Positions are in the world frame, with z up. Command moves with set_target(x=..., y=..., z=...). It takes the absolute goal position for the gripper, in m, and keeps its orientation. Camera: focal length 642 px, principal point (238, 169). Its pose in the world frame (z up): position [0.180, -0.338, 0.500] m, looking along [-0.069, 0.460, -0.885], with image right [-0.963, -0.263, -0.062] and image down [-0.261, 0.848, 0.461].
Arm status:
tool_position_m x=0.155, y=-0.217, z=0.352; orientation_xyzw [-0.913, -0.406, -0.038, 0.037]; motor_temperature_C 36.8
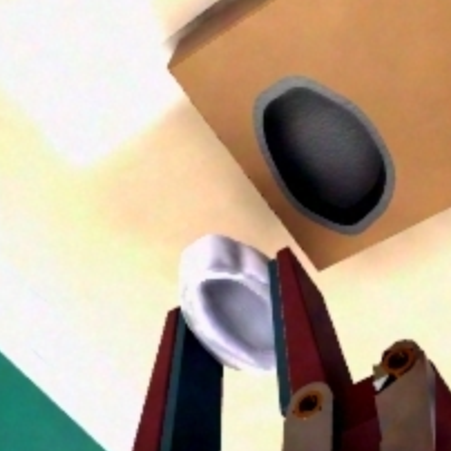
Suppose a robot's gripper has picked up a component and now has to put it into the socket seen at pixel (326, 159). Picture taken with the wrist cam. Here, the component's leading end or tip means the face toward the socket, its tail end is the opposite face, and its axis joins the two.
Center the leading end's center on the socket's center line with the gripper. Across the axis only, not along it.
set_target(x=0.142, y=-0.260, z=0.352)
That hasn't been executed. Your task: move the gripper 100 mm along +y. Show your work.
Now at x=0.155, y=-0.217, z=0.352
Move by x=0.000, y=0.100, z=0.000
x: 0.155 + 0.000 = 0.155
y: -0.217 + 0.100 = -0.117
z: 0.352 + 0.000 = 0.352
=> set_target(x=0.155, y=-0.117, z=0.352)
